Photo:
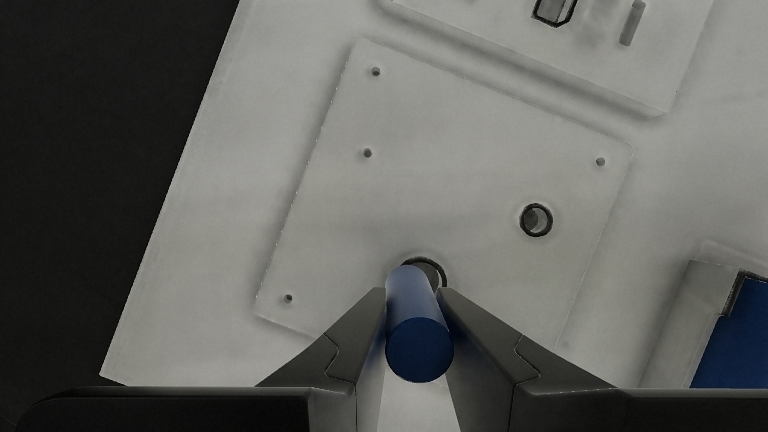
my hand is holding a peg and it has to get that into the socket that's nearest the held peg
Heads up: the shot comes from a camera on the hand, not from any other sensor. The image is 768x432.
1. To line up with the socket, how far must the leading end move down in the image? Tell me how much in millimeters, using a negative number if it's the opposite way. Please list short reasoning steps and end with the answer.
Leading end at (407, 285), socket at (419, 284)
Gap along the axis ≈ 4.9 mm
Pushed straight in, it lands at (405, 282)
Its miss has a component of 2.2 px up in the image
Scale that way ≈ 2.66 px/mm
Offset = 2.2 / 2.66 = 0.8 mm
Answer: +0.8
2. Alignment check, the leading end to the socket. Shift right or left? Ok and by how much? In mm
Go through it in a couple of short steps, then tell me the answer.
Leading end at (407, 285), socket at (419, 284)
Gap along the axis ≈ 4.9 mm
Pushed straight in, it lands at (405, 282)
Its miss has a component of 13.9 px left
Scale that way ≈ 2.68 px/mm
Offset = 13.9 / 2.68 = 5.2 mm
Answer: 5.2 mm right
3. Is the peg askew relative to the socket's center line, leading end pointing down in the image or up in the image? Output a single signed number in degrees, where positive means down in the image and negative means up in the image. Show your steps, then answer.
Leading end at (407, 285)
30 mm back along its center line: (413, 318)
If it were straight, that would be at (415, 310)
The difference has a component of 8.4 px down in the image
At about 3.59 px/mm, that's 8.4 / 3.59 = 2.3 mm
Its rear end leans asin(2.3 / 30) = 4° that way, so its leading end points up in the image
Answer: -4
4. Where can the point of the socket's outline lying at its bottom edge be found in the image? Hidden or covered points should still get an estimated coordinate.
(419, 307)
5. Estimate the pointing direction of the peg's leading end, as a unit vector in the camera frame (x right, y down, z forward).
[0.01, -0.11, 0.99]
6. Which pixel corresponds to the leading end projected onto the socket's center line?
(421, 287)
